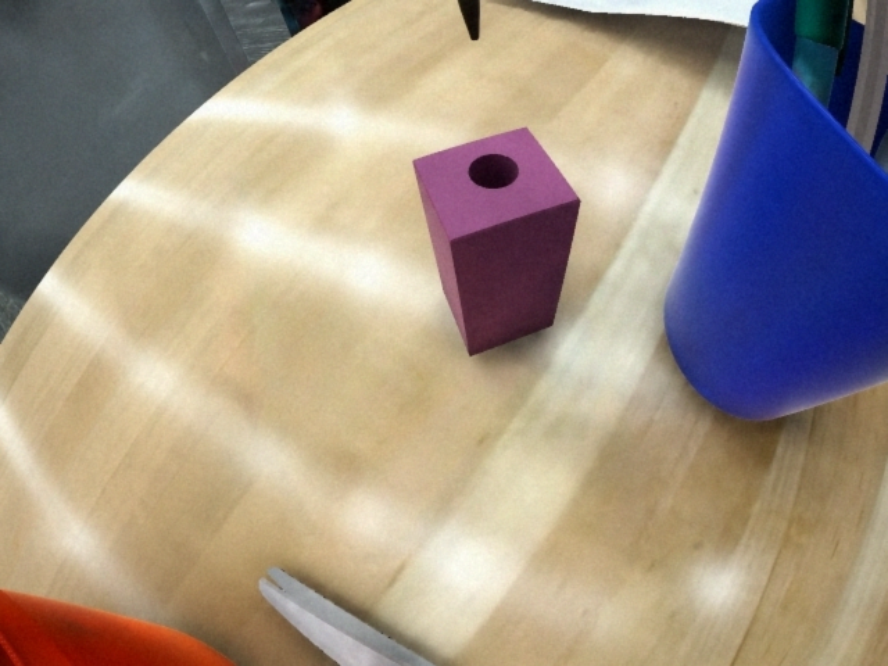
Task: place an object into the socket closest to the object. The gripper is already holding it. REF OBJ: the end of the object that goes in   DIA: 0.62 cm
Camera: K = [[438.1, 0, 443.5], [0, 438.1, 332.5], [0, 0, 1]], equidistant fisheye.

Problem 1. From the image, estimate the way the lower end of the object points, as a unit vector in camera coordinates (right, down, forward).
[0.17, 0.32, 0.93]

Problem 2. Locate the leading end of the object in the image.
(475, 38)

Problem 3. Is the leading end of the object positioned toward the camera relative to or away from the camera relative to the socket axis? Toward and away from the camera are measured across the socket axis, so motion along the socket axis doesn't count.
away

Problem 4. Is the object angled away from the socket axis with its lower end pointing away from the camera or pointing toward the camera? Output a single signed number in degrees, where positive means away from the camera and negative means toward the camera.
6

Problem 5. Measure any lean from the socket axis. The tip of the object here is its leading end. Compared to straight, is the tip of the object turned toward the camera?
No

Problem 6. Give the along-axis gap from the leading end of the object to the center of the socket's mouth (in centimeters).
2.55 cm

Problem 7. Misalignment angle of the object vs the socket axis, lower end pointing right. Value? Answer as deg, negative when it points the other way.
3

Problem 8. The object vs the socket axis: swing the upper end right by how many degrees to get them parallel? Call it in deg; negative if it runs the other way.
3

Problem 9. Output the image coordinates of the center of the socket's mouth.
(493, 170)

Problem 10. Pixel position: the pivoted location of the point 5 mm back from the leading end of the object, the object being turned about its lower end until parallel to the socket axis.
(472, 14)

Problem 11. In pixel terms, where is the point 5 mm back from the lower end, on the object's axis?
(471, 16)

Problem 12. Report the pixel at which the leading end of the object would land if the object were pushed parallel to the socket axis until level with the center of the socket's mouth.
(482, 138)
